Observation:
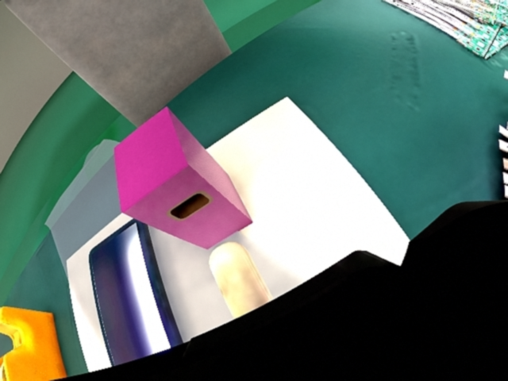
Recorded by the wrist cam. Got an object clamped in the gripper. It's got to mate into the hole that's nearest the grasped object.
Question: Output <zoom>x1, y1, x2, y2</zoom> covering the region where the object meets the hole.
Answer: <zoom>70, 140, 270, 340</zoom>
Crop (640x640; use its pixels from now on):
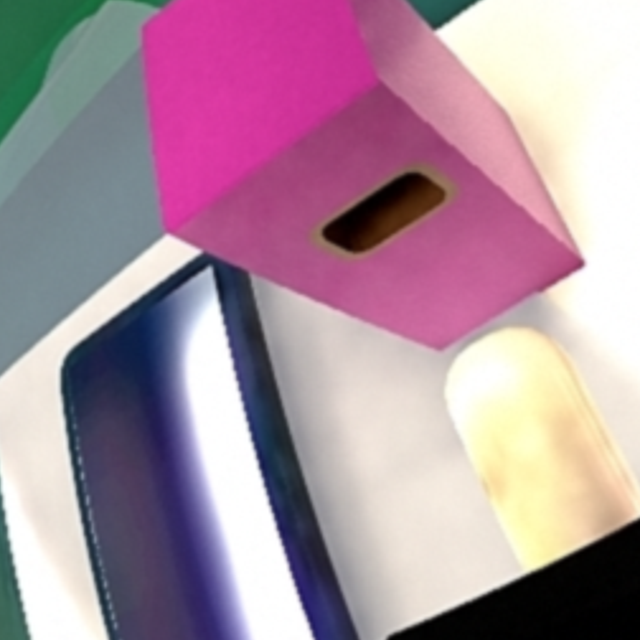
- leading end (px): [491, 342]
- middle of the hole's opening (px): [384, 214]
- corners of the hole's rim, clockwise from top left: [313, 233], [414, 166], [452, 196], [358, 257]
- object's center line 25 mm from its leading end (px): [572, 509]
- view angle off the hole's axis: 57°

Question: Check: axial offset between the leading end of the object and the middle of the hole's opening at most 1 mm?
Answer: no
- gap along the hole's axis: 28.0 mm
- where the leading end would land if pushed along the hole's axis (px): [423, 183]
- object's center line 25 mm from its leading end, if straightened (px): [570, 510]

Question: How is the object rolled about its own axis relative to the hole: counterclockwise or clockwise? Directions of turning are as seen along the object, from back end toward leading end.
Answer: clockwise

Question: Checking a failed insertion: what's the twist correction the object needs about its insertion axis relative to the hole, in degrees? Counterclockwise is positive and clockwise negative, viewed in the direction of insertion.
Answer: 5°

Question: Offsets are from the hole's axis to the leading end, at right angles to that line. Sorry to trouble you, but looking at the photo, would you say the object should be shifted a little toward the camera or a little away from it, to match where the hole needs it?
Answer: away

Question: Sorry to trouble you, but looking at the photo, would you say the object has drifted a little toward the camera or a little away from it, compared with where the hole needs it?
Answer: toward

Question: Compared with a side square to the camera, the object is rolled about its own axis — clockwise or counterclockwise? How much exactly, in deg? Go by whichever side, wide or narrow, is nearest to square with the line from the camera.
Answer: counterclockwise, 13°
